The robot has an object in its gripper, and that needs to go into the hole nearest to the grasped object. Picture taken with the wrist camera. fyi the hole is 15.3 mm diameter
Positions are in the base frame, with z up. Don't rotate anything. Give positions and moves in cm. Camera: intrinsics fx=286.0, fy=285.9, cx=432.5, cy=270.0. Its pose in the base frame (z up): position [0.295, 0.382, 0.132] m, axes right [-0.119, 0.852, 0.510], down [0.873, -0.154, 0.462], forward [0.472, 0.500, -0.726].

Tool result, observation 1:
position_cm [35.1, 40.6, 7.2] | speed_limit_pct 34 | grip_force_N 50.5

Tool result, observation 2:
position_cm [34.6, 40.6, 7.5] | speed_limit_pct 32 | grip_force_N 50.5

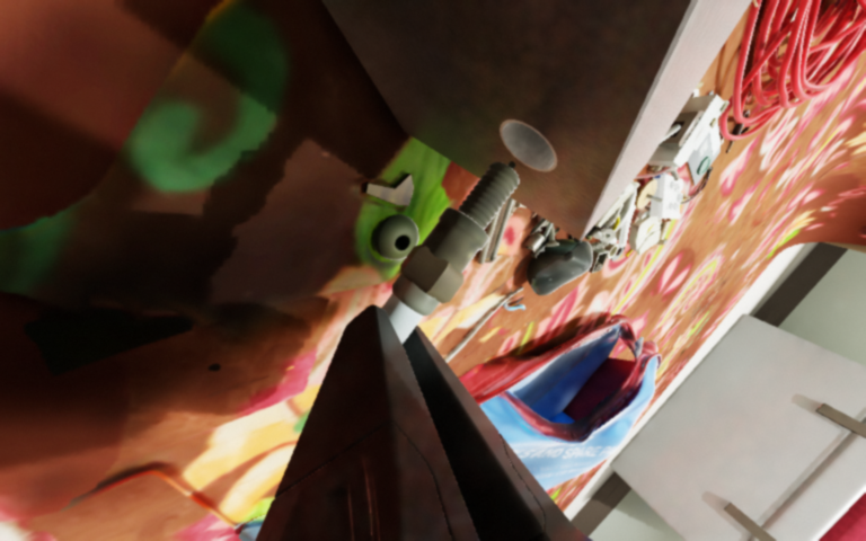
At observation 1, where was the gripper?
[35.1, 40.6, 7.2]
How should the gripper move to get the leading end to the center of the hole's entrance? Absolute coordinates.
[34.2, 40.5, 7.9]
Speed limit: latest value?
32%
